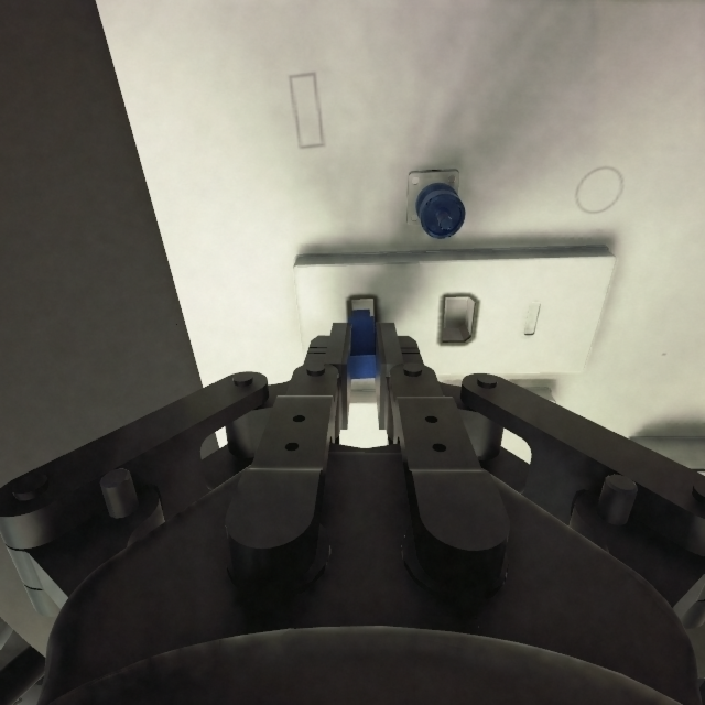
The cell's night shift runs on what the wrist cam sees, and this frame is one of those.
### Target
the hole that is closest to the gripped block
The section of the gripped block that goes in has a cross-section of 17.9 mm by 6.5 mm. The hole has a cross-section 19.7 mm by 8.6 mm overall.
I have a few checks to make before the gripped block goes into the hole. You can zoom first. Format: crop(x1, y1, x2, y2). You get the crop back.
crop(300, 250, 420, 370)
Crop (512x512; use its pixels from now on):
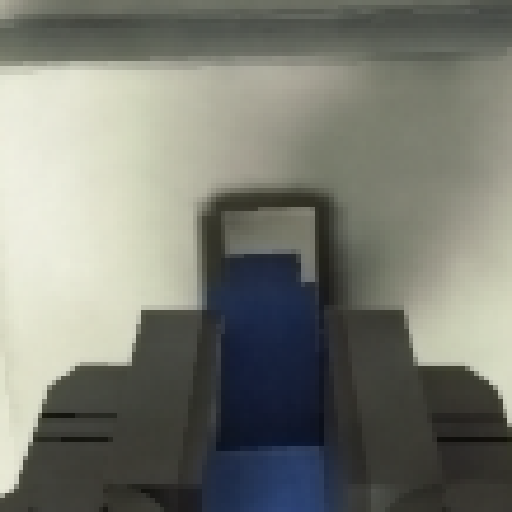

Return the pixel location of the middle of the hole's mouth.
(272, 308)

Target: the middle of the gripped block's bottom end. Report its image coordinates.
(271, 340)

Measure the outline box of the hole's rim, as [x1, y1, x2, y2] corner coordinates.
[223, 210, 319, 400]

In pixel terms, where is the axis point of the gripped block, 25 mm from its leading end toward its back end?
(270, 491)

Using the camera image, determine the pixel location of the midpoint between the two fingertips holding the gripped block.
(272, 448)

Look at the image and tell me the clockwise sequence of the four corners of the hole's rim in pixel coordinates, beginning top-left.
(223, 212), (319, 210), (319, 399), (229, 400)

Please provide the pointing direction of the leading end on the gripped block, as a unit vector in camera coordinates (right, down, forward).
[0.03, -0.53, 0.85]

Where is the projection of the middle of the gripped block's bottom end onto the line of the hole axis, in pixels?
(272, 325)

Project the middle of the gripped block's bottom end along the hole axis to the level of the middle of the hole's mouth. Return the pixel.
(271, 322)

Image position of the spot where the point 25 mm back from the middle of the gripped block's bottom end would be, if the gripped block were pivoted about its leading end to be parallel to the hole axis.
(270, 494)

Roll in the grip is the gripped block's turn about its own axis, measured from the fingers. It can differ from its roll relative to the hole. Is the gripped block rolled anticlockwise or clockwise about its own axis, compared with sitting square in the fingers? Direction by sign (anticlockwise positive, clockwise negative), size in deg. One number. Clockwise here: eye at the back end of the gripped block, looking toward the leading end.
5

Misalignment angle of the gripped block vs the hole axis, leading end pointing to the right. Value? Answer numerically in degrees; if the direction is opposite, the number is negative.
0

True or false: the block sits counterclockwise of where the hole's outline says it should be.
True.

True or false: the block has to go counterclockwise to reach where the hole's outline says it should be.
False.
